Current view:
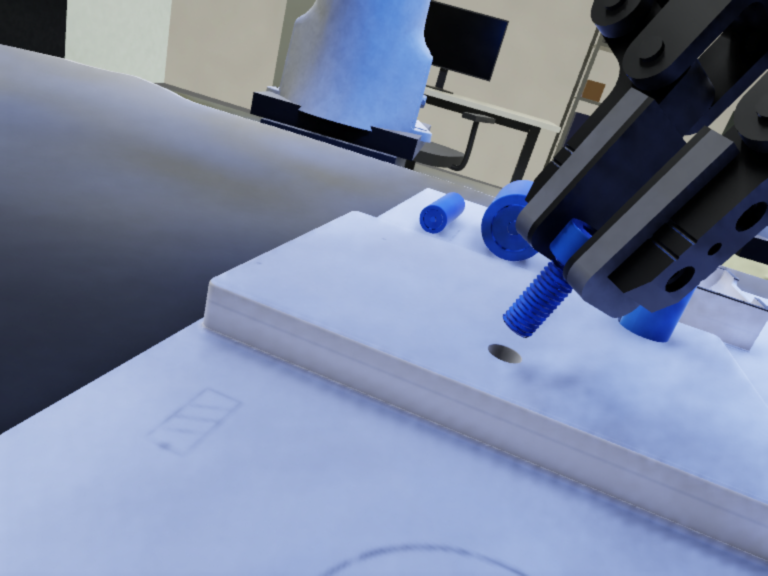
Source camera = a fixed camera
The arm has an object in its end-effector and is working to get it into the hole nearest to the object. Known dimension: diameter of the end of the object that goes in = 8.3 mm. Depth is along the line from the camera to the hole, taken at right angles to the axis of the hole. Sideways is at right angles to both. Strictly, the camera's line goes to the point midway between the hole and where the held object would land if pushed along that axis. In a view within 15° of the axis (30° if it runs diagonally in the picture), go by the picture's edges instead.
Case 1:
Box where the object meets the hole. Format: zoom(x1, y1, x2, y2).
zoom(420, 210, 620, 410)
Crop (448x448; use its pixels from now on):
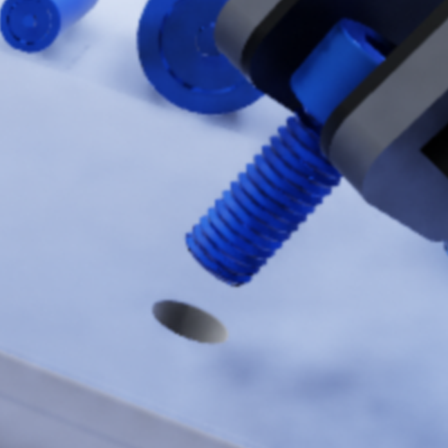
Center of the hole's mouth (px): (190, 320)
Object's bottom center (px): (214, 261)
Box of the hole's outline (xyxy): [153, 300, 227, 342]
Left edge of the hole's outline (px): (153, 305)
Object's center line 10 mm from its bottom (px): (274, 194)
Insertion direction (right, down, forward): [-0.25, 0.89, 0.38]
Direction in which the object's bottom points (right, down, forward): [-0.51, 0.73, 0.46]
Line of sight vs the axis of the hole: 65°
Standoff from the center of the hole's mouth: 10 mm
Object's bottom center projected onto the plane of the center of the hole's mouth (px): (182, 342)
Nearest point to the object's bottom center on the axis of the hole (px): (221, 242)
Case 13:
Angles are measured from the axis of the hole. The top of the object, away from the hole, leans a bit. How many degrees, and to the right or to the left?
18° to the right
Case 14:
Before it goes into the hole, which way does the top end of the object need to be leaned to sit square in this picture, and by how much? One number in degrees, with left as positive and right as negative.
18°
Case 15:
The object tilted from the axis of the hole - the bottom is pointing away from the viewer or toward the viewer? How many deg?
Away, 2°
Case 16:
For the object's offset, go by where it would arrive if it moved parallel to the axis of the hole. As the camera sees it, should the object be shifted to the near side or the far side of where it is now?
the far side
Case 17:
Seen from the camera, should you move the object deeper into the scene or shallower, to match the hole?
Deeper
